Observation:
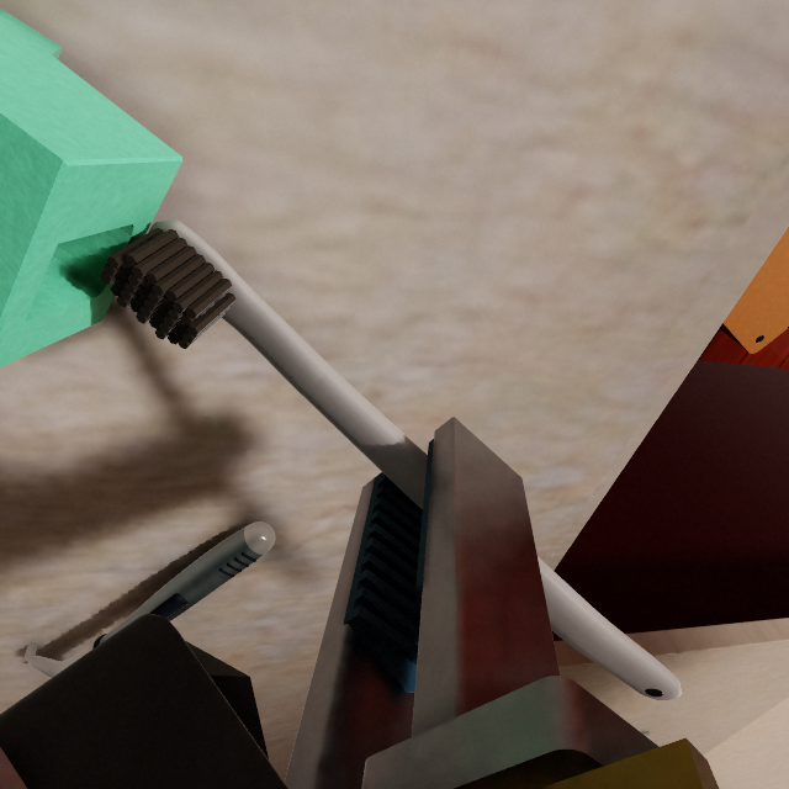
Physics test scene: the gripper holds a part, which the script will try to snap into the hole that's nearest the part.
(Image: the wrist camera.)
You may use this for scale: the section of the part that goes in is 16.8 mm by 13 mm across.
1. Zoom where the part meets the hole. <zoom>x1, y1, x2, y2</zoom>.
<zoom>0, 40, 470, 510</zoom>
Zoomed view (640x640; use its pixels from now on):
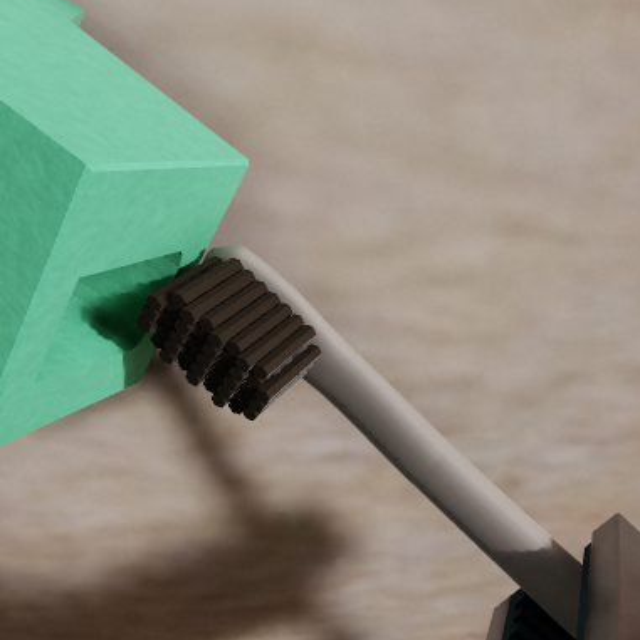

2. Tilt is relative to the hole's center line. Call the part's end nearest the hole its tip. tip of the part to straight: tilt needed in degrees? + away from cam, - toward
+6°

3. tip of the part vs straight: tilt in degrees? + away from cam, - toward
-6°

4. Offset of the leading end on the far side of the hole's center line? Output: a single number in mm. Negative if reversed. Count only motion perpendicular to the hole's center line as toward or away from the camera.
4.3

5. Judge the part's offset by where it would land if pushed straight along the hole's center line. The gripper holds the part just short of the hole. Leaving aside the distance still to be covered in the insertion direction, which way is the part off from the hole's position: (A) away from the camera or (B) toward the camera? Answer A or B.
A

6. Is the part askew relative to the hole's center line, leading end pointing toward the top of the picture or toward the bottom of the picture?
up

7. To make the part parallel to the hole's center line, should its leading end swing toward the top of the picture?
no

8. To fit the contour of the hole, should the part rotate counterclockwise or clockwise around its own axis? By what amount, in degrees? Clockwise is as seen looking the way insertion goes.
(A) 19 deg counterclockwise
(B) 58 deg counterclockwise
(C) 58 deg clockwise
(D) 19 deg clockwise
D

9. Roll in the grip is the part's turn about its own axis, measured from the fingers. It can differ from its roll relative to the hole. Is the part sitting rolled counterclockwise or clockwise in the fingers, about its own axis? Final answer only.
counterclockwise

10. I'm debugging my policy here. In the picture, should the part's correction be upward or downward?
Downward

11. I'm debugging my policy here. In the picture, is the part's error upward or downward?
Upward
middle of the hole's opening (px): x=115, y=314
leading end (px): x=176, y=275
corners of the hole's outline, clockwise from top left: x=80, y=273, x=188, y=249, x=141, y=345, x=31, y=387
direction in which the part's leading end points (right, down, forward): [-0.71, -0.66, -0.23]
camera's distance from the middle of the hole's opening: 11.4 cm
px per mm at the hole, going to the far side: 3.4
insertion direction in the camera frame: [-0.79, -0.60, -0.14]
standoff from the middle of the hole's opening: 1.2 mm
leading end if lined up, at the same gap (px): x=122, y=319
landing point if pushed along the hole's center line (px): x=169, y=270
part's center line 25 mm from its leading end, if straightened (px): x=327, y=386
